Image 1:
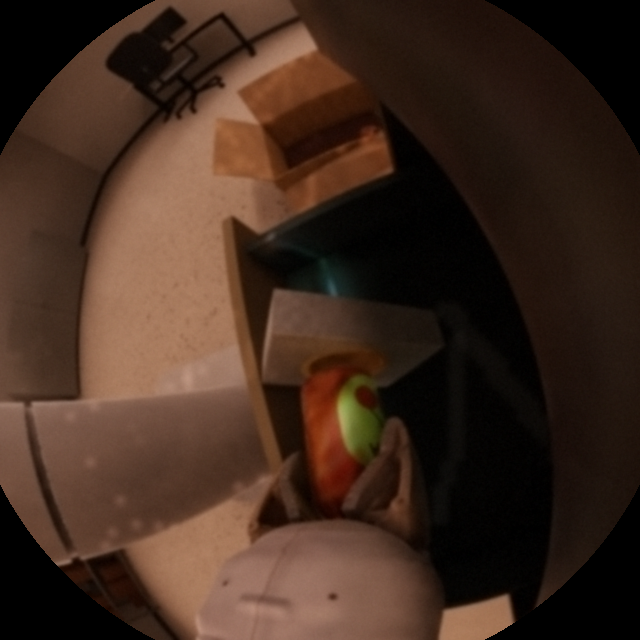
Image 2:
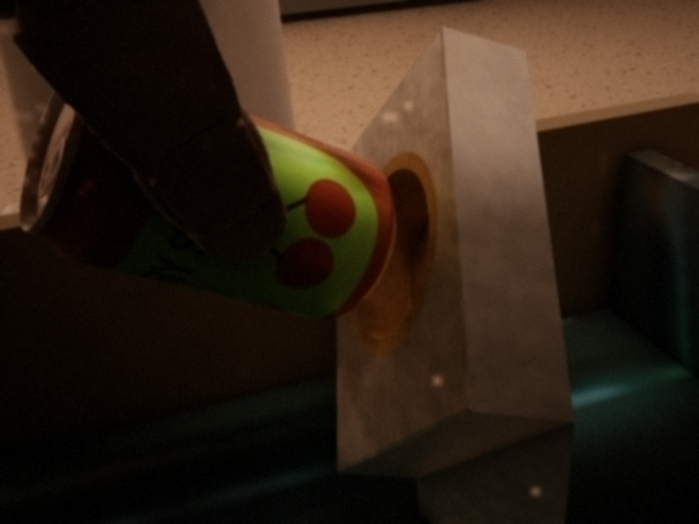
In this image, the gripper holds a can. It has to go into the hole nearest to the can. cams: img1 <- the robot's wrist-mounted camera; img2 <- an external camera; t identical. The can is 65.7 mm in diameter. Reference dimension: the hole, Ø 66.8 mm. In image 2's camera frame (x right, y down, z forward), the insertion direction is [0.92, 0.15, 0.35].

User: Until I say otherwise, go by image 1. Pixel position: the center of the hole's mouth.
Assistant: (345, 367)
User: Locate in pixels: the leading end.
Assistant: (336, 380)
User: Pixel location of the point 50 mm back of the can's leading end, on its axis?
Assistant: (346, 431)
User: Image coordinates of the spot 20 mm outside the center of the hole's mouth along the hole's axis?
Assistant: (347, 389)
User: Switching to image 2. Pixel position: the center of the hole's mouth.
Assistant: (388, 253)
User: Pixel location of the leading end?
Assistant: (358, 245)
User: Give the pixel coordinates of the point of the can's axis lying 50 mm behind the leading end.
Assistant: (248, 211)
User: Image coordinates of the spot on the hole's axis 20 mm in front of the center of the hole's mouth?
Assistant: (340, 245)
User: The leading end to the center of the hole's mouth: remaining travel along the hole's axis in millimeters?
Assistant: 8.5 mm
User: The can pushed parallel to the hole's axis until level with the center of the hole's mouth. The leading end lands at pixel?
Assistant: (378, 248)
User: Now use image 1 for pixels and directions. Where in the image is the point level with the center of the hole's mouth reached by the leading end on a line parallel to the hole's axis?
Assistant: (335, 371)
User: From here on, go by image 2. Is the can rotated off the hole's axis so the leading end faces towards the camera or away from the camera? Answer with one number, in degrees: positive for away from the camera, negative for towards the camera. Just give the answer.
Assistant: 12
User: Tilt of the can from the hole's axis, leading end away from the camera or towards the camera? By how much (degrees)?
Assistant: Away, 12°
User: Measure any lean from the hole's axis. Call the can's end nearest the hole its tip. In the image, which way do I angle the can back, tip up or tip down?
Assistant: Tip up
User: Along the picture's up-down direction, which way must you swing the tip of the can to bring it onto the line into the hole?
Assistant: Upward
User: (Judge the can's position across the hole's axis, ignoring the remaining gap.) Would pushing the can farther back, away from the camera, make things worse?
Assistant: Yes
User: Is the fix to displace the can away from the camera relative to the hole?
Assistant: No
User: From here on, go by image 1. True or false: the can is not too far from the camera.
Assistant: False
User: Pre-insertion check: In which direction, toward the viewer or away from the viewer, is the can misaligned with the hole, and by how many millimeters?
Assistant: Away from the viewer, 6.3 mm
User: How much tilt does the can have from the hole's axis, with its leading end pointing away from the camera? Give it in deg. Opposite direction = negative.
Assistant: 13
